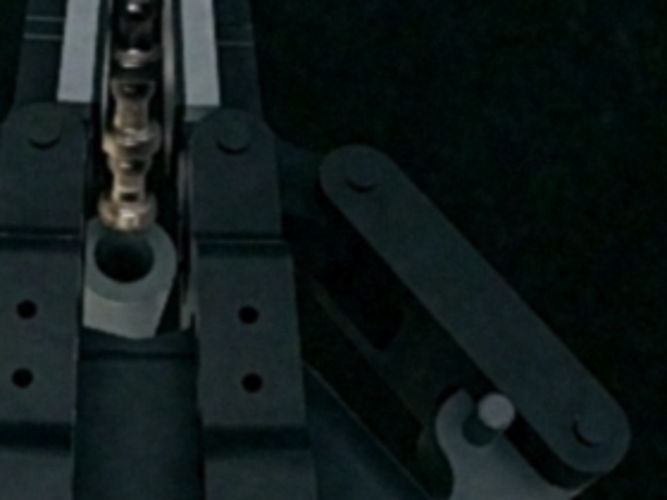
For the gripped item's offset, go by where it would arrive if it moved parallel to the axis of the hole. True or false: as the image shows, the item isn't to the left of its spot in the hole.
False
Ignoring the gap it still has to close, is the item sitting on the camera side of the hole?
No
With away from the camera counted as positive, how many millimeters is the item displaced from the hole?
5 mm
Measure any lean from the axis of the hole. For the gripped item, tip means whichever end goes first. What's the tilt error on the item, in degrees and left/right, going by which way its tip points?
10° right
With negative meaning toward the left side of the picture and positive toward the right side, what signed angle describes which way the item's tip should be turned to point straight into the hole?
-10°
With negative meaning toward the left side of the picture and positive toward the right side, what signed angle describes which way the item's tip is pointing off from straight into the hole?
+10°
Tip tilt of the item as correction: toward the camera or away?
As correction, the tip should be tilted 22° away from the camera.
